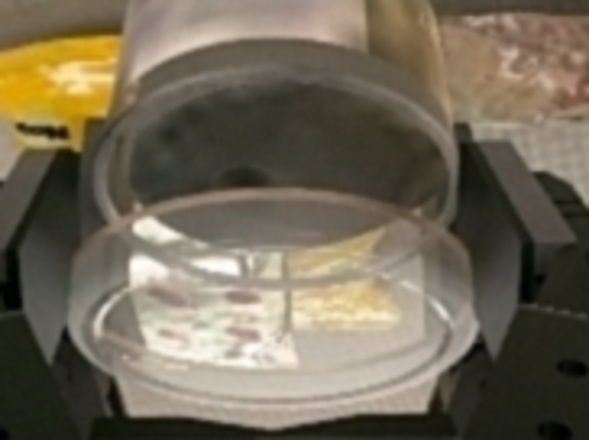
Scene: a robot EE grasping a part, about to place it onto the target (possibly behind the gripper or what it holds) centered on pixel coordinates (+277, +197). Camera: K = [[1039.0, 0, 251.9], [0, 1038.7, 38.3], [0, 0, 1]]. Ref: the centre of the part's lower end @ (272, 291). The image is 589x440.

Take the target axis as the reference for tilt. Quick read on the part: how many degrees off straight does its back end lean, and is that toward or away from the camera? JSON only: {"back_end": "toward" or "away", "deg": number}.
{"back_end": "away", "deg": 5.3}
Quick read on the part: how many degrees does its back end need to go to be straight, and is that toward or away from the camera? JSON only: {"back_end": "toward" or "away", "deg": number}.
{"back_end": "toward", "deg": 5.3}
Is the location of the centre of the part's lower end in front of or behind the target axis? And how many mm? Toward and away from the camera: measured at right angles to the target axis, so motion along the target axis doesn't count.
6 mm behind
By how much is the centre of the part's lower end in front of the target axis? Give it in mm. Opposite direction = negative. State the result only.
-6
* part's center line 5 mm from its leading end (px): (272, 322)
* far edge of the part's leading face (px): (272, 369)
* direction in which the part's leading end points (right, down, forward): [0.01, -0.78, 0.63]
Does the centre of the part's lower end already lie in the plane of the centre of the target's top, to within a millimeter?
no
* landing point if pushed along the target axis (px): (273, 220)
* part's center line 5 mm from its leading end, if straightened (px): (272, 320)
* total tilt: 5.3 degrees
